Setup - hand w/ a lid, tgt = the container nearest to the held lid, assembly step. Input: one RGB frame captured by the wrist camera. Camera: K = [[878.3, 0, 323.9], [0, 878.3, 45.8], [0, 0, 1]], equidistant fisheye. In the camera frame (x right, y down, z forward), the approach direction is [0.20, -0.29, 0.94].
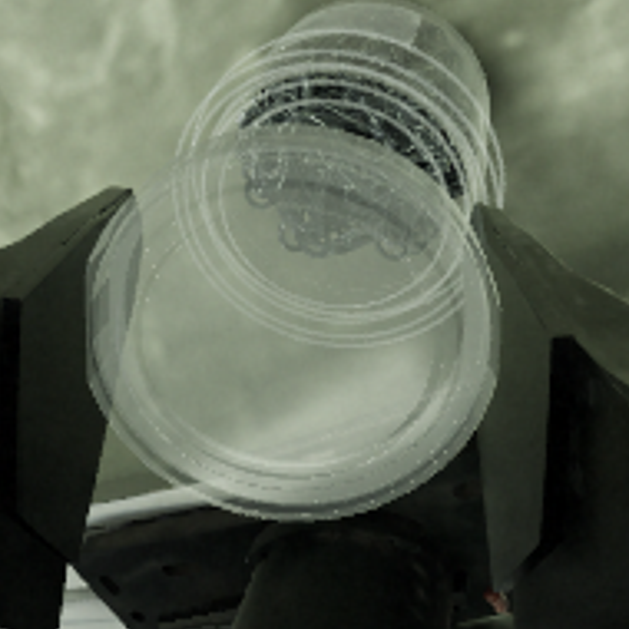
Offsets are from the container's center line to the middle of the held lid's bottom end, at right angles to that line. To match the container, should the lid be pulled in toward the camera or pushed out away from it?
Pulled in
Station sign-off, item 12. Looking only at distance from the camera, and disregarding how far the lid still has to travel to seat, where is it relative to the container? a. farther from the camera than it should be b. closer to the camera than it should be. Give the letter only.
a
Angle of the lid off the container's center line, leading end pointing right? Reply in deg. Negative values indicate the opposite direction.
-5
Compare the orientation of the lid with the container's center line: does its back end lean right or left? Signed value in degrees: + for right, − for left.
+5
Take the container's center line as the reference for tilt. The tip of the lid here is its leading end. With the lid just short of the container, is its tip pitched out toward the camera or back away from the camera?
Back away from the camera
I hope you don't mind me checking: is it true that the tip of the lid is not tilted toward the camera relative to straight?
Yes
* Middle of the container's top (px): (330, 211)
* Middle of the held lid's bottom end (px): (292, 316)
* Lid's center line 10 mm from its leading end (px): (286, 345)
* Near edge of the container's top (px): (379, 90)
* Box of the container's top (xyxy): [199, 80, 470, 326]
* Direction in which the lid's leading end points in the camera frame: [0.04, -0.11, 0.99]
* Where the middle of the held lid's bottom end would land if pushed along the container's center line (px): (329, 225)
